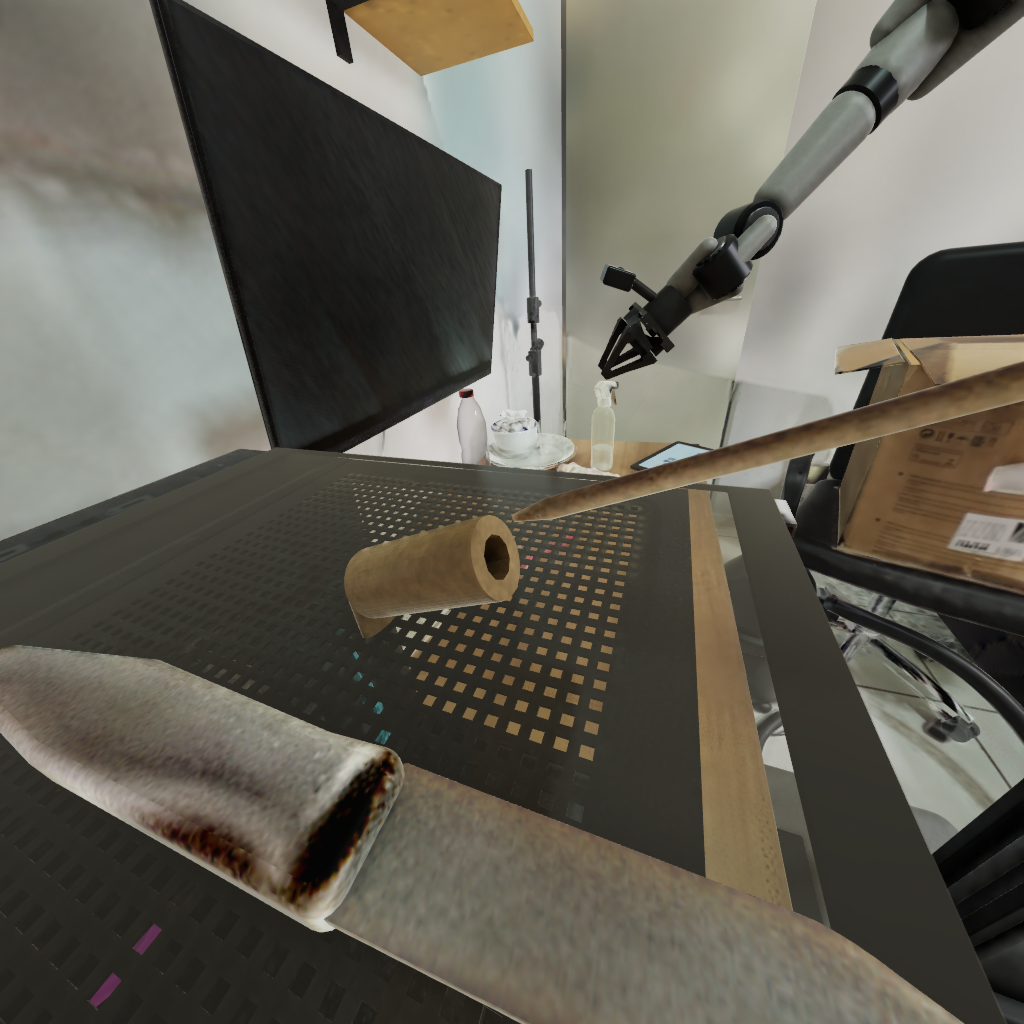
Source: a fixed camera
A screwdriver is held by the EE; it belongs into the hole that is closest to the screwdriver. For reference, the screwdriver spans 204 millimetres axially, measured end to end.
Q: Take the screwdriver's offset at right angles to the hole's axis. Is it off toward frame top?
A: Yes
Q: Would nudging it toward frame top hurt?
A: Yes
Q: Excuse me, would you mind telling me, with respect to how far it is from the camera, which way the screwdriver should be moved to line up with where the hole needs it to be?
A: Farther from the camera
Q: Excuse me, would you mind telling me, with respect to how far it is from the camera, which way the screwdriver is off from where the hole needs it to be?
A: Too near the camera
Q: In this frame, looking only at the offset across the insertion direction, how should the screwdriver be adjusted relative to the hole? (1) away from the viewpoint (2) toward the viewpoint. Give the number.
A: 1
